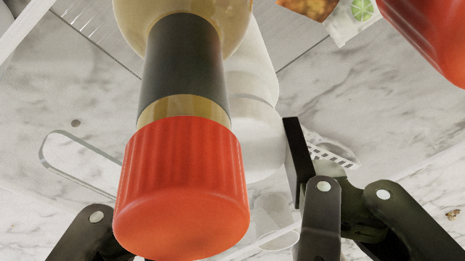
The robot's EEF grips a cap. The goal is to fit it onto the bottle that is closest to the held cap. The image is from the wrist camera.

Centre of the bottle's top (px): (236, 127)
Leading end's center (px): (235, 134)
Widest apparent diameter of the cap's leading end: 98 px
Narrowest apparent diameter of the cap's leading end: 68 px
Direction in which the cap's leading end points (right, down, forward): [-0.05, -0.71, 0.70]
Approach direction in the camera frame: [-0.11, -0.69, 0.72]
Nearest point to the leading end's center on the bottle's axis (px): (236, 131)
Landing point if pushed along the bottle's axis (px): (234, 129)

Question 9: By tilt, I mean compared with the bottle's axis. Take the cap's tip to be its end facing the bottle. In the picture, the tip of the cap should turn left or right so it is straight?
left

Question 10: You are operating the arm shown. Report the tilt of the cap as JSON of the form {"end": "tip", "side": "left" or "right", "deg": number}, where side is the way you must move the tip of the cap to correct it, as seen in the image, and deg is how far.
{"end": "tip", "side": "left", "deg": 4}

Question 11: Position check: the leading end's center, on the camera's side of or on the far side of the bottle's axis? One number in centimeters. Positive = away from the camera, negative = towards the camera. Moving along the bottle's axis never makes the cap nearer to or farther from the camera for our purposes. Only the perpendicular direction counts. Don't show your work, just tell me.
+0.2
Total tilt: 4 degrees
